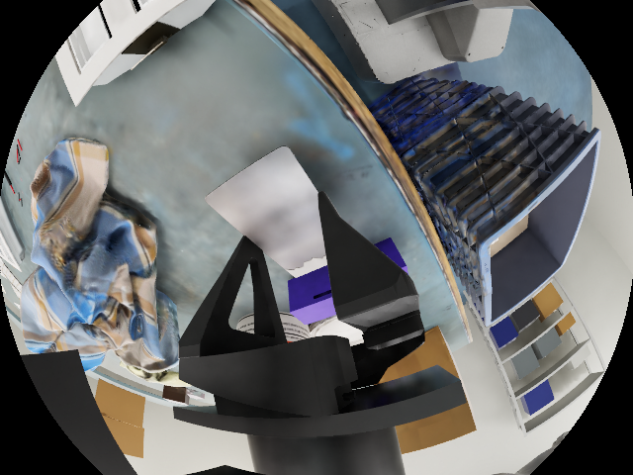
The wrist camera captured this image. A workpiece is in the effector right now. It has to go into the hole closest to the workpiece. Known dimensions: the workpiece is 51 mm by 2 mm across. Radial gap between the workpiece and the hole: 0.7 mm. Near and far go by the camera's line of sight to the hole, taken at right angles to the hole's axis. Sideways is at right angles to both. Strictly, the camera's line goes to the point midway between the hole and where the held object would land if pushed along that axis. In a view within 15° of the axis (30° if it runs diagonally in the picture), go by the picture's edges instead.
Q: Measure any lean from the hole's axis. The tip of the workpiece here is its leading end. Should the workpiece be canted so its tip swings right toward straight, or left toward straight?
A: Left
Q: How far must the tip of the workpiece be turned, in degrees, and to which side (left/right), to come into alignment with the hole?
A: 5 degrees, left
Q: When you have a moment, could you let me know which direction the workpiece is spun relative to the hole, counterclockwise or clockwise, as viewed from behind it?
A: Clockwise
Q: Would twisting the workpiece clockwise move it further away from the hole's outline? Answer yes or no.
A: Yes
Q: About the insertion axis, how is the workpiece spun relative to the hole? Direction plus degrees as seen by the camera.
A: CW 2°
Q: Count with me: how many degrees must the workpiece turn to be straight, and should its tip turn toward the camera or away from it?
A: 6 degrees, toward the camera.
